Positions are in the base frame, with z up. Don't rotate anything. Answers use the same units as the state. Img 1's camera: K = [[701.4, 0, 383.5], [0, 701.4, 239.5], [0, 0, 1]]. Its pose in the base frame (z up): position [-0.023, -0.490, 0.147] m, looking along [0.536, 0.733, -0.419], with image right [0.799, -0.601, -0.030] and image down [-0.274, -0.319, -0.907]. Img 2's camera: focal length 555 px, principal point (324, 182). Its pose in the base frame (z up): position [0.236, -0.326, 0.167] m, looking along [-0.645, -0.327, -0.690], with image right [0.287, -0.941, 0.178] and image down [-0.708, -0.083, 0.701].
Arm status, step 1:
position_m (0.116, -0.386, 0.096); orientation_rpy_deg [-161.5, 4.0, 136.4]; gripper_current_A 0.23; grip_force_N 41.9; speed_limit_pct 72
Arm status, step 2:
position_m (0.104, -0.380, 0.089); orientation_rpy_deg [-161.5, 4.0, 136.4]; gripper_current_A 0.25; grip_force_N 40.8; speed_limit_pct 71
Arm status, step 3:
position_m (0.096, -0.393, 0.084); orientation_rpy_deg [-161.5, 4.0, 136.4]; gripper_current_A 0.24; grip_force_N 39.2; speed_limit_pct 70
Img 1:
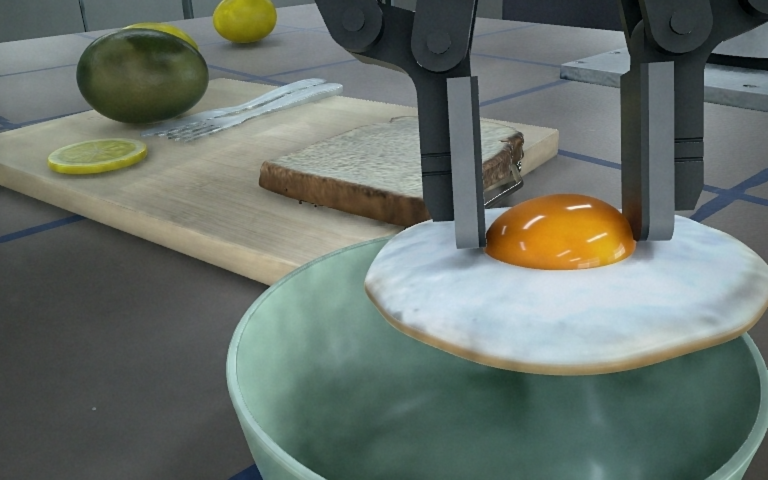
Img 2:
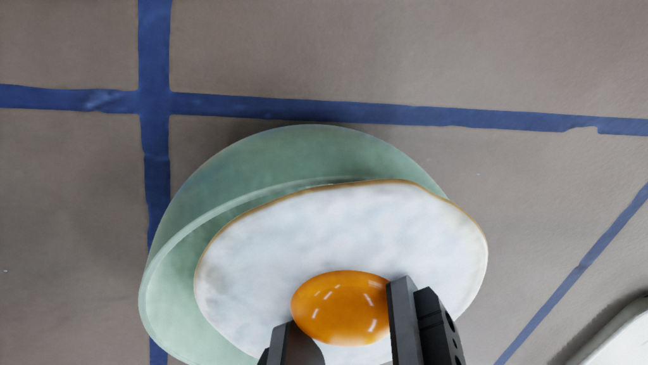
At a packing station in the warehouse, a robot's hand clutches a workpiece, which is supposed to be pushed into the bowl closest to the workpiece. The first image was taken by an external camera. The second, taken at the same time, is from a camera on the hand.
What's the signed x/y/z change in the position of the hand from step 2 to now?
(-0.008, -0.013, -0.005)

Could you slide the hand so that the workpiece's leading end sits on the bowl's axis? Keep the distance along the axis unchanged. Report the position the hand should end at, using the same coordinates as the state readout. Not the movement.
(0.075, -0.389, 0.084)
